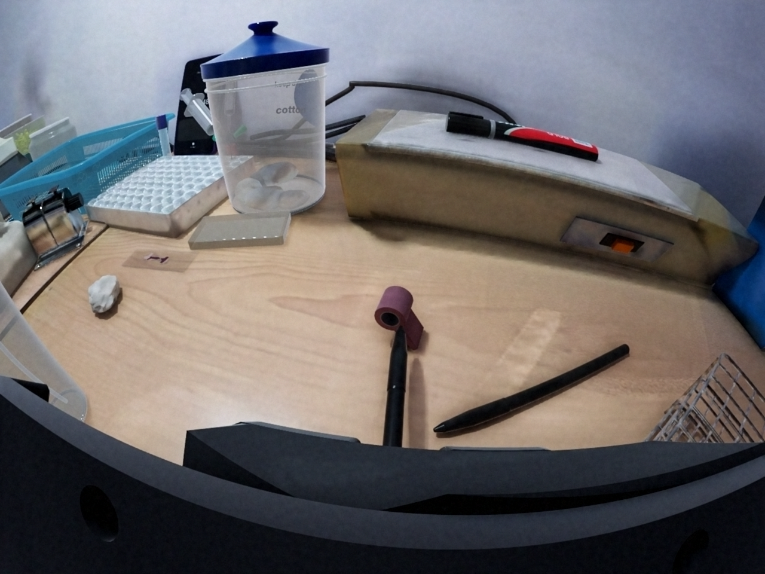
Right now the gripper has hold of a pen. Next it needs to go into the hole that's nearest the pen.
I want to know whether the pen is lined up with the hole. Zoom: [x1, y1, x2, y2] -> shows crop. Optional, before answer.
[350, 270, 450, 370]
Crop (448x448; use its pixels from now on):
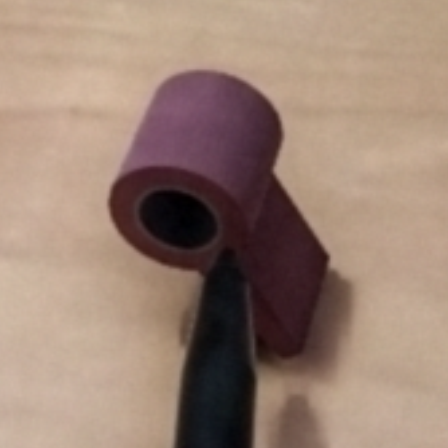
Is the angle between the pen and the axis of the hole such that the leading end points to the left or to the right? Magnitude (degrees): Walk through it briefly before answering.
Leading end at [227, 252]
20 mm back along its center line: [219, 382]
If it were straight, that would be at [179, 384]
The difference has a component of 36.2 px to the right
At about 9.43 px/mm, that's 36.2 / 9.43 = 3.8 mm
Its tail end leans asin(3.8 / 20) = 11° that way, so its leading end points to the left
Answer: 11° left
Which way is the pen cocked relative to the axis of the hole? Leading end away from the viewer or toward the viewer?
Away
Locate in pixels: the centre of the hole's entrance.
[177, 220]
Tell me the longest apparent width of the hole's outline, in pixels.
83
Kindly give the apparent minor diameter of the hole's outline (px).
55
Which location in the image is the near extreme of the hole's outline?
[187, 193]
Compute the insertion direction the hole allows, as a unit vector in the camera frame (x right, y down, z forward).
[0.29, -0.63, 0.73]
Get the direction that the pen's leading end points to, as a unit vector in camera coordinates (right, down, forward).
[0.08, -0.60, 0.79]
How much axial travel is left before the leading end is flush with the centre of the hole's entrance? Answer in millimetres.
2.1 mm
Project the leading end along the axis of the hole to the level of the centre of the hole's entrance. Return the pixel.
[231, 239]
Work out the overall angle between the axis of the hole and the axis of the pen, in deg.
13
